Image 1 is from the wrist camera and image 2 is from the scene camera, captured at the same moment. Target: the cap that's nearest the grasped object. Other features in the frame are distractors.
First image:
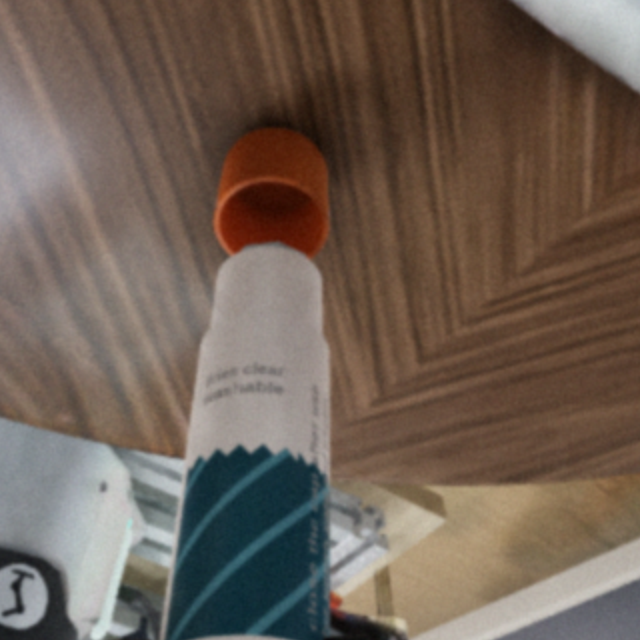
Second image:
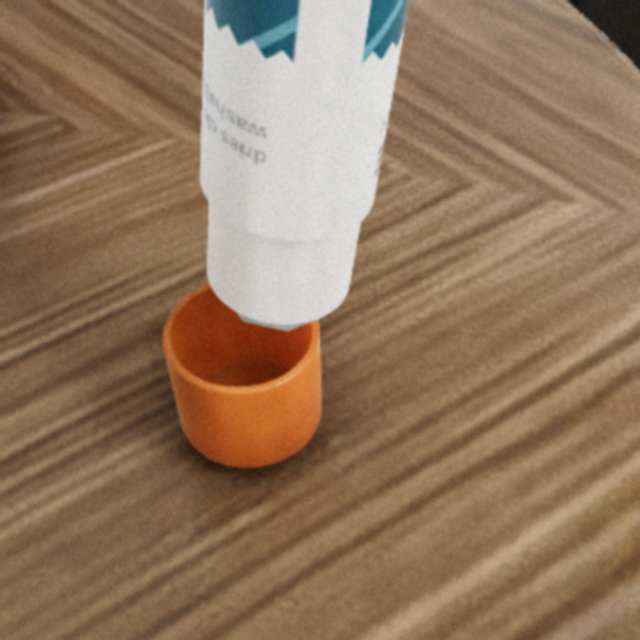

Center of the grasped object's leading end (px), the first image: [270, 271]
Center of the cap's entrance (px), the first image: [271, 226]
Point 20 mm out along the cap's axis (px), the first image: [267, 281]
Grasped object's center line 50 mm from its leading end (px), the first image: [257, 470]
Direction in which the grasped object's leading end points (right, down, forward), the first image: [-0.02, -0.72, 0.69]
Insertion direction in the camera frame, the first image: [-0.03, -0.62, 0.78]
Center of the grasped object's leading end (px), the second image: [277, 290]
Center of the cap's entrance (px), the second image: [242, 332]
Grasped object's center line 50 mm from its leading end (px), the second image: [304, 28]
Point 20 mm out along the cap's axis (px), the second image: [231, 249]
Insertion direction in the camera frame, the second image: [-0.11, 0.61, 0.78]
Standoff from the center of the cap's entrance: 7.7 mm
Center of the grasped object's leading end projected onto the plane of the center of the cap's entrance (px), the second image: [280, 320]
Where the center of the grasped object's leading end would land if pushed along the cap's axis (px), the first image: [272, 250]

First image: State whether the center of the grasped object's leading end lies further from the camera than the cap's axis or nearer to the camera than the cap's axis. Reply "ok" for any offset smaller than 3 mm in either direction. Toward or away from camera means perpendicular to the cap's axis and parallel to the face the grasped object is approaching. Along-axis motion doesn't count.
Further

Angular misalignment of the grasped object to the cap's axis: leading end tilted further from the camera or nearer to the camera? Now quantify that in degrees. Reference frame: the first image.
Nearer, 8 deg

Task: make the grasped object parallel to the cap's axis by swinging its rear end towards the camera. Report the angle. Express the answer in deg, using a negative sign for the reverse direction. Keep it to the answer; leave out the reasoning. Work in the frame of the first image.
8

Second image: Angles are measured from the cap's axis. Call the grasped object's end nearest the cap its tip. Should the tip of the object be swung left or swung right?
It should be swung right.

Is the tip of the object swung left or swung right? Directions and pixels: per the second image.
It's swung left.

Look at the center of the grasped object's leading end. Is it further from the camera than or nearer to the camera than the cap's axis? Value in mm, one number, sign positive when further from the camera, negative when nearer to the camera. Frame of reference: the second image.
1.9

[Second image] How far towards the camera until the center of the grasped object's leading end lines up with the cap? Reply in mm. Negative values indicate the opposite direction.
1.9
